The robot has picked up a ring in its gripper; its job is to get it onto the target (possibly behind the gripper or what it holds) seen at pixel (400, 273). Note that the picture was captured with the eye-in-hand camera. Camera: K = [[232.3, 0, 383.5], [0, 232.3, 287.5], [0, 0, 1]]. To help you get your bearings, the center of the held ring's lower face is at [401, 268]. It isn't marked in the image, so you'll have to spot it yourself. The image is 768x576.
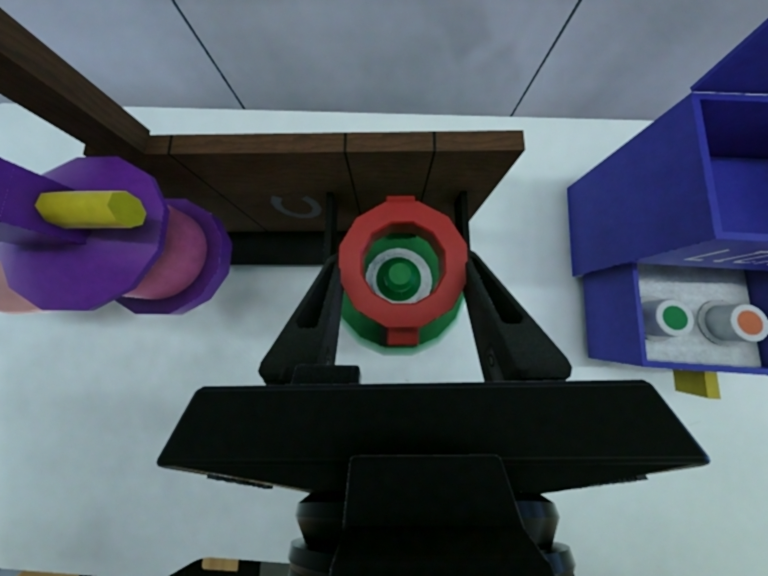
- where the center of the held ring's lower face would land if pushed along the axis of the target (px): [399, 276]

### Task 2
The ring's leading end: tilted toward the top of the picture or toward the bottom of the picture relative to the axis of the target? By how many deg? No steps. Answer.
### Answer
up, 1°

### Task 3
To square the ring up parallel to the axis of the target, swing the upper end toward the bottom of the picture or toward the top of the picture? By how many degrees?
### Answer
up, 1°
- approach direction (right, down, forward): [0.02, 0.16, 0.99]

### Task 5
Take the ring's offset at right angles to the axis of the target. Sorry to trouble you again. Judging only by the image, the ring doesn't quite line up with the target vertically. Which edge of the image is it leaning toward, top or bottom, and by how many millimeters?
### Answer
Bottom, 2.1 mm

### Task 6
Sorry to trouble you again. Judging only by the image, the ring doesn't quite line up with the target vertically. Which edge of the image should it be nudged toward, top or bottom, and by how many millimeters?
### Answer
Top, 2.1 mm
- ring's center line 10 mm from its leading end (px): [402, 263]

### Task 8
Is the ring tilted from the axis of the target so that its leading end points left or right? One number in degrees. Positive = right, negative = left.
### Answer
0
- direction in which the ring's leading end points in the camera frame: [0.02, 0.14, 0.99]
